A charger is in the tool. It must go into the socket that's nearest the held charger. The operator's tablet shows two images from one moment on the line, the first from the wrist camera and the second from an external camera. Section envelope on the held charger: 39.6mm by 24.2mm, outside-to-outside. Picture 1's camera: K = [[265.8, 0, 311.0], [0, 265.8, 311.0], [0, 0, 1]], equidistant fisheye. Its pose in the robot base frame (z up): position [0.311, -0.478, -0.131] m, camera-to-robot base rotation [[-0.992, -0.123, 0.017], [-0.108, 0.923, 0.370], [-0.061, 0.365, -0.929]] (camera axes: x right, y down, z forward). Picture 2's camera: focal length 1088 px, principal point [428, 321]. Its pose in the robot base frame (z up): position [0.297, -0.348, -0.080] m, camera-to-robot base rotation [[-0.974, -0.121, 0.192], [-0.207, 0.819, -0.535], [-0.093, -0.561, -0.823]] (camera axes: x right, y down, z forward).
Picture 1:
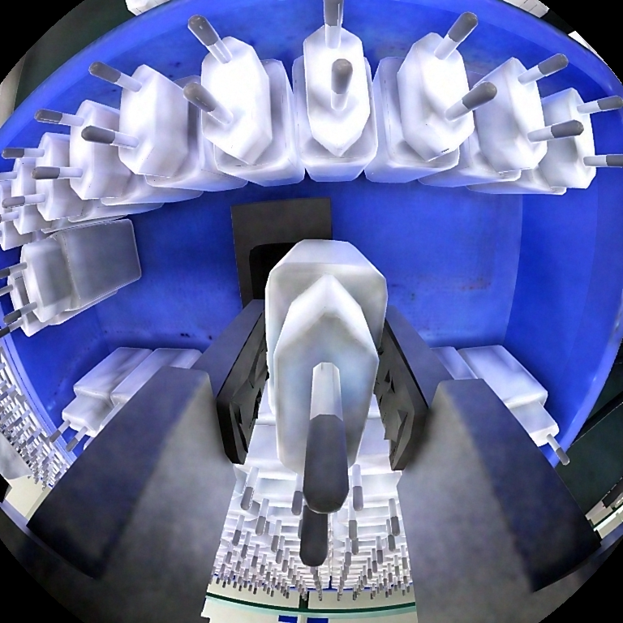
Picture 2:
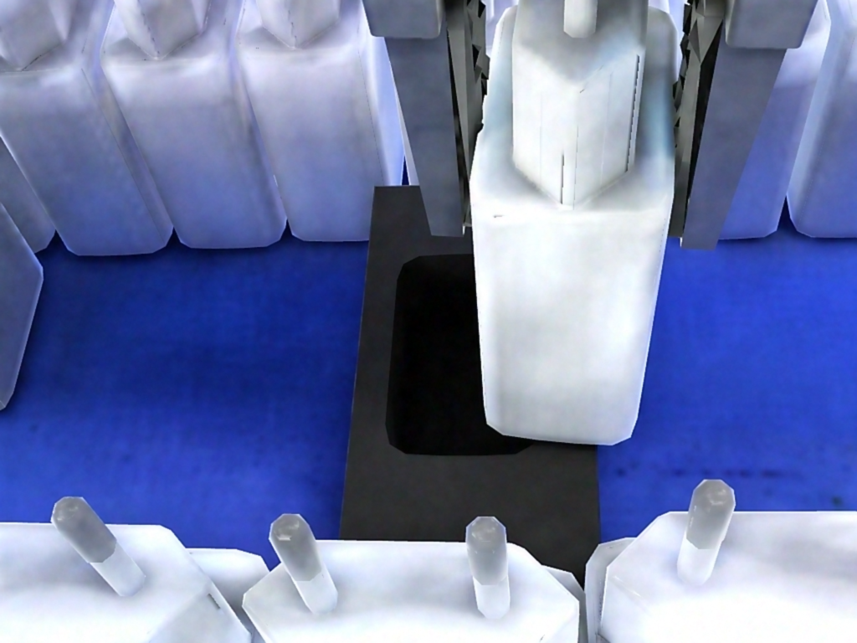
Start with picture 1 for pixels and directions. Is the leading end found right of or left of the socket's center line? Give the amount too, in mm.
Right, 15.7 mm
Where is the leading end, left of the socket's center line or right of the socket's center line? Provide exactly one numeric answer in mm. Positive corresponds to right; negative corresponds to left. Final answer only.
+15.7
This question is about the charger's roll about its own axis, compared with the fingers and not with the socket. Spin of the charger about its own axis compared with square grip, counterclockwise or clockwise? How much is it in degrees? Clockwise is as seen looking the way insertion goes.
Clockwise, 1 deg
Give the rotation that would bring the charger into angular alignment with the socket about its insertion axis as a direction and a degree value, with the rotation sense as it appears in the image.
anticlockwise 6 deg
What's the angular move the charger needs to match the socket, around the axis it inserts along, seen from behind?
6 degrees counterclockwise
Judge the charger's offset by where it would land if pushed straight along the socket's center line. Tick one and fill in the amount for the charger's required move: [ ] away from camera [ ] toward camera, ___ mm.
Away from camera, 6.9 mm
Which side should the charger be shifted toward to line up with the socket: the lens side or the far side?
the far side
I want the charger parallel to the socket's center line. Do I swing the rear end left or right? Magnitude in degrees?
Left, 1 deg
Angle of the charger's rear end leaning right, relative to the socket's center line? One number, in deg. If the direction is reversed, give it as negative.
+1
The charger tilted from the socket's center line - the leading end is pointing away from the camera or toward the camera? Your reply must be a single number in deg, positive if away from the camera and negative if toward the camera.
+1
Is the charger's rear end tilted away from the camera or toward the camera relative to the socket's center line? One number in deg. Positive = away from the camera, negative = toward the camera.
-1
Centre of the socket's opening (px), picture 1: [281, 291]
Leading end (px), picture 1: [323, 288]
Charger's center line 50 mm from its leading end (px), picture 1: [322, 349]
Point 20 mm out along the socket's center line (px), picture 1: [272, 309]
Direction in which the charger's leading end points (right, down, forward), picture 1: [0.04, -0.35, 0.94]
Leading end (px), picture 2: [566, 340]
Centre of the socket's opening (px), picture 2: [464, 348]
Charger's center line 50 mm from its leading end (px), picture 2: [577, 124]
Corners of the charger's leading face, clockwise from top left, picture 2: [507, 243], [644, 253], [635, 452], [479, 437]
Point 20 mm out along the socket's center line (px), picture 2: [455, 278]
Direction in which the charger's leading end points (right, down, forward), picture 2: [0.07, 0.57, 0.82]
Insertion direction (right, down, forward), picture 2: [0.09, 0.56, 0.82]
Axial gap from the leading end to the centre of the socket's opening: 0.8 mm
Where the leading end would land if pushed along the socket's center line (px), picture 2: [566, 343]
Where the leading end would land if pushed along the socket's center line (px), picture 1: [323, 288]
